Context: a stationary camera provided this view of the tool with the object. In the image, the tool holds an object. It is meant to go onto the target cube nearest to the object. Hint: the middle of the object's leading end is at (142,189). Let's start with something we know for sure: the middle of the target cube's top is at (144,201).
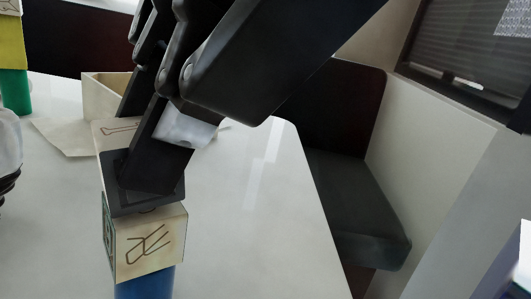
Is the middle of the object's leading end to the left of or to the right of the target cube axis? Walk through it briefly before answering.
Lower end at (142,189), target cube at (144,201)
Gap along the axis ≈ 3.6 mm
Pushed straight on, it lands at (142,195)
Its miss has a component of 2.6 px to the left
Scale that way ≈ 2.36 px/mm
Offset = 2.6 / 2.36 = 1.1 mm
Final answer: left

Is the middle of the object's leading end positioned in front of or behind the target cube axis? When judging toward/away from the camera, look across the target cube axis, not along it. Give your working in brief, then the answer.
Lower end at (142,189), target cube at (144,201)
Gap along the axis ≈ 3.6 mm
Pushed straight on, it lands at (142,195)
Its miss has a component of 6.1 px away from the viewer
Scale that way ≈ 1.29 px/mm
Offset = 6.1 / 1.29 = 4.7 mm
Final answer: behind

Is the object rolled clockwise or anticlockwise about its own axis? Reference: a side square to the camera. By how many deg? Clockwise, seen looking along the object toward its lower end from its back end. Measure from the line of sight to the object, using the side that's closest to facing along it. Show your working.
Across its lower end, its midline runs from (105,197) to (175,181)
Square to the camera, that would run from (105,194) to (176,184)
So it's rolled about 9° anticlockwise
Final answer: anticlockwise, 9°

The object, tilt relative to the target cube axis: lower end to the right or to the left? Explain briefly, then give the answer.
Lower end at (142,189)
30 mm back along its center line: (135,130)
If it were straight, that would be at (143,129)
The difference has a component of 8.1 px to the left
At about 2.62 px/mm, that's 8.1 / 2.62 = 3.1 mm
Its back end leans asin(3.1 / 30) = 6° that way, so its lower end points to the right
Final answer: right

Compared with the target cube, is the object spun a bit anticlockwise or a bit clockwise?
clockwise
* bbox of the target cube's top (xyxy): [101, 179, 189, 231]
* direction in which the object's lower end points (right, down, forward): [-0.11, 0.88, 0.47]
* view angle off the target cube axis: 53°
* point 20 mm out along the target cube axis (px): (145,163)
